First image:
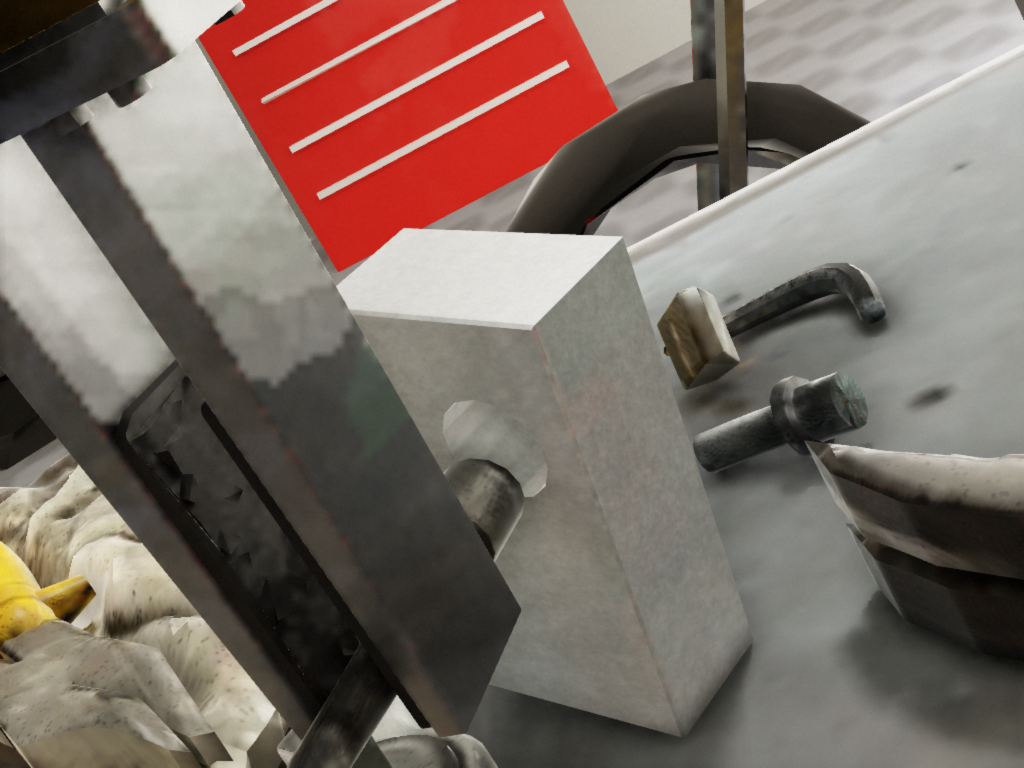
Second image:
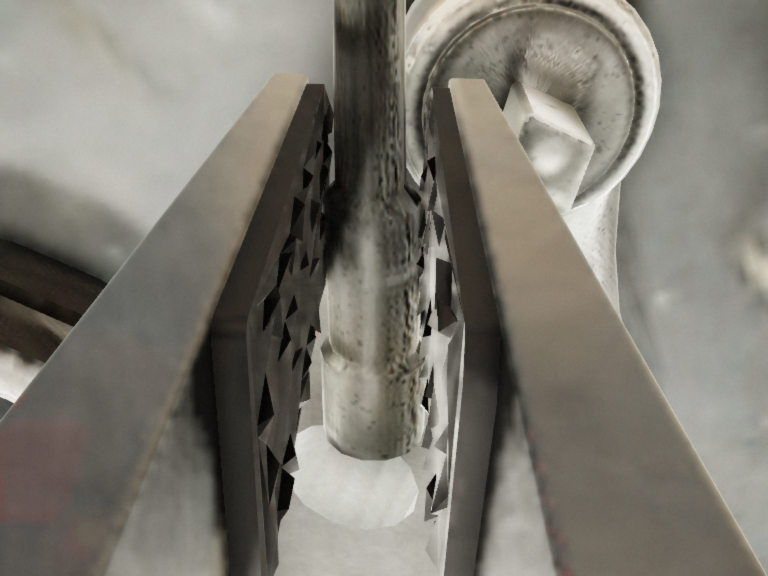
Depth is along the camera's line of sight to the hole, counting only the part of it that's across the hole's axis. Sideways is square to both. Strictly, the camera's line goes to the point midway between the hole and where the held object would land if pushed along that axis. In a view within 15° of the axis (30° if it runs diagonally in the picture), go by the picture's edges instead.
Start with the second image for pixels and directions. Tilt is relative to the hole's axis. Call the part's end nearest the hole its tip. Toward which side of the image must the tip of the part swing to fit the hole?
Left
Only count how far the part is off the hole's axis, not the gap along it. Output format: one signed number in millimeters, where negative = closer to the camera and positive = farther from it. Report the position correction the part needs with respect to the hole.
-4.5
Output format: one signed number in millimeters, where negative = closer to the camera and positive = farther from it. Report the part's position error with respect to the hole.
4.5
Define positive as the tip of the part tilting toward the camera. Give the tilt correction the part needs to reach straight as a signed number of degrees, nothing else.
6
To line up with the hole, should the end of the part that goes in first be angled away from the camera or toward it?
toward
